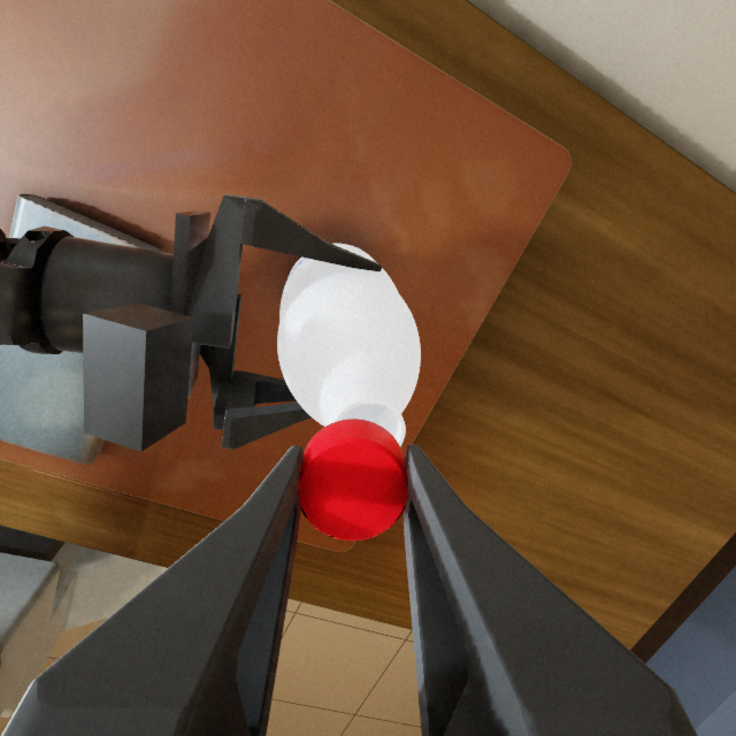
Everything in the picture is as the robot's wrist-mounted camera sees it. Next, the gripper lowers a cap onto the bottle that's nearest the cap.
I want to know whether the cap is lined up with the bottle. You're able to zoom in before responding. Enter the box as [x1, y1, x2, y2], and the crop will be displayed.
[240, 320, 450, 530]
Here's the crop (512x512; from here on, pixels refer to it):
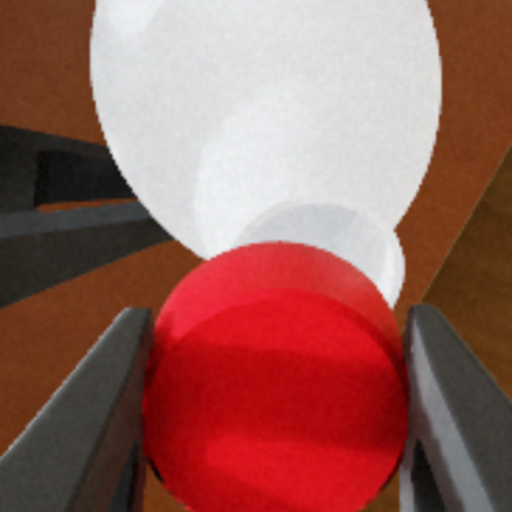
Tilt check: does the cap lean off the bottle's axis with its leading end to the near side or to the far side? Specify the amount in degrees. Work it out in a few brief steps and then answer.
If it were straight, the cap would be seen about 34° from end-on
It's seen about 26° from end-on
Its rear end leans 34 - 26 = 8° to the near side, so its leading end points to the far side
Answer: 8 degrees to the far side
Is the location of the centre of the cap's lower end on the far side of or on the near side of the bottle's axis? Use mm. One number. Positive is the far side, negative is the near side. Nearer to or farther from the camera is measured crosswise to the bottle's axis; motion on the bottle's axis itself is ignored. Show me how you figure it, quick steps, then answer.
Leading end at (276, 357), bottle at (315, 276)
Gap along the axis ≈ 13.9 mm
Pushed straight on, it lands at (268, 300)
Its miss has a component of 14.7 px to the far side
Scale that way ≈ 6.36 px/mm
Offset = 14.7 / 6.36 = 2.3 mm
Answer: 2.3
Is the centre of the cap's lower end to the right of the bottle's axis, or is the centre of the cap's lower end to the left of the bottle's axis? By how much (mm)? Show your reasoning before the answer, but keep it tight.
Leading end at (276, 357), bottle at (315, 276)
Gap along the axis ≈ 13.9 mm
Pushed straight on, it lands at (268, 300)
Its miss has a component of 50.9 px left
Scale that way ≈ 7.34 px/mm
Offset = 50.9 / 7.34 = 6.9 mm
Answer: 6.9 mm left
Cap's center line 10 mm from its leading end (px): (276, 397)
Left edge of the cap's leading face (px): (153, 379)
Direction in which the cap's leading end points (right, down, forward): [-0.03, -0.23, 0.97]
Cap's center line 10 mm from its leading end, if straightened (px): (283, 406)
